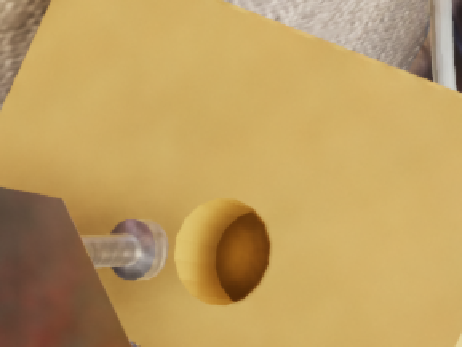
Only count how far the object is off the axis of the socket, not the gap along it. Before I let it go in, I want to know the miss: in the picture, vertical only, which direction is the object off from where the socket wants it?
Down
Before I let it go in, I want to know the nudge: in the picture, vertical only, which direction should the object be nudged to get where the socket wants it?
Up
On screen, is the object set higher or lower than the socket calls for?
lower
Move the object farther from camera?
No
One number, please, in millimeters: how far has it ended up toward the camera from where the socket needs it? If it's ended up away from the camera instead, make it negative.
-6.4 mm
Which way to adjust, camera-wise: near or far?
Near.
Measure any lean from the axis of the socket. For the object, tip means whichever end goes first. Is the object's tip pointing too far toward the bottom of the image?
No
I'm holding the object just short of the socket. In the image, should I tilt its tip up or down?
Down
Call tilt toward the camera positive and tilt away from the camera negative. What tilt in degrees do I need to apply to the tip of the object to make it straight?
-4.2°
